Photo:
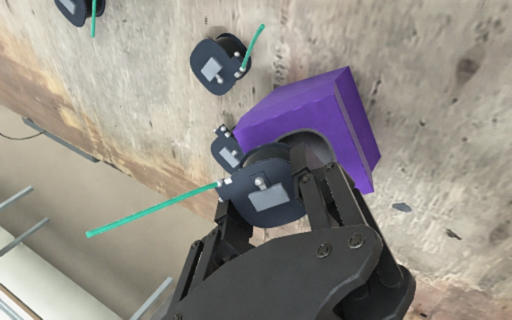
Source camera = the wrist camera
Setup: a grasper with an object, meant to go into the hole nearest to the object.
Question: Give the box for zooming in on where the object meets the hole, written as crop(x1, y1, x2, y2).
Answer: crop(170, 90, 370, 290)
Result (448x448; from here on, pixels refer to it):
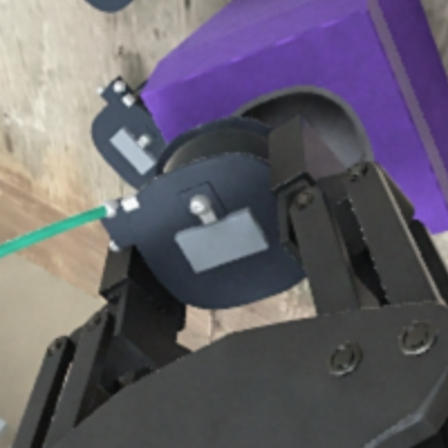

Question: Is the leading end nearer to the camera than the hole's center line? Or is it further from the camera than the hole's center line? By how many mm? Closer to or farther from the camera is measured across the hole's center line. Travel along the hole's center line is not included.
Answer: nearer, 2.2 mm

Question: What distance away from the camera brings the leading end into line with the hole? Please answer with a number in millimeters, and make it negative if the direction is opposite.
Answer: 2.2

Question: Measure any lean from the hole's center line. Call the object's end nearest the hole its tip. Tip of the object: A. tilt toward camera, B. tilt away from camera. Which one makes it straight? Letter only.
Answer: A

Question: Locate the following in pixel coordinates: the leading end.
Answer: (230, 181)

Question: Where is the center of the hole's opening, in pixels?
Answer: (296, 154)

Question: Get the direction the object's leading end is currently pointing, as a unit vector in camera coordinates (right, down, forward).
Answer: [0.12, -0.49, 0.86]

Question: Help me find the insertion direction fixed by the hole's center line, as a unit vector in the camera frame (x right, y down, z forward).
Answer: [0.19, -0.50, 0.84]

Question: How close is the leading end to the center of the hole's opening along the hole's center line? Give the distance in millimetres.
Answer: 22.1 mm

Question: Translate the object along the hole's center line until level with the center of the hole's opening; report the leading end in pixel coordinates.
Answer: (244, 134)

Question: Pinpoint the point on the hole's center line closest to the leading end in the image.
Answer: (288, 204)

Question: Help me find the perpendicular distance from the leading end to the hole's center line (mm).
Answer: 13.7 mm
